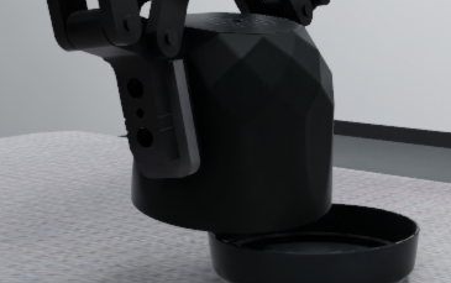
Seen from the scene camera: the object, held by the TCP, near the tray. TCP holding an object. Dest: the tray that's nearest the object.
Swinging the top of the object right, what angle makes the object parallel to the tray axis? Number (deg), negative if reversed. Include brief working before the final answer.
Lower end at (232, 197)
50 mm back along its center line: (236, 65)
If it were straight, that would be at (230, 62)
The difference has a component of 6.9 px right
At about 2.8 px/mm, that's 6.9 / 2.8 = 2.5 mm
Its top leans asin(2.5 / 50) = 3° that way, so its lower end points left
So: -3

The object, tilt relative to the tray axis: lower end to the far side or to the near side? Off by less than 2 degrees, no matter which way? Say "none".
Far side

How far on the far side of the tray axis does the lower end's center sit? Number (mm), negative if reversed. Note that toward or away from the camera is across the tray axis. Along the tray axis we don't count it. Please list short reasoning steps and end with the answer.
Lower end at (232, 197), tray at (313, 225)
Gap along the axis ≈ 12.2 mm
Pushed straight in, it lands at (233, 229)
Its miss has a component of 2.5 px to the near side
Scale that way ≈ 0.63 px/mm
Offset = 2.5 / 0.63 = 4.0 mm
So: -4.0
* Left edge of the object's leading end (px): (131, 193)
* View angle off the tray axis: 76 degrees
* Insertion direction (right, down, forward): [-0.01, 0.98, 0.22]
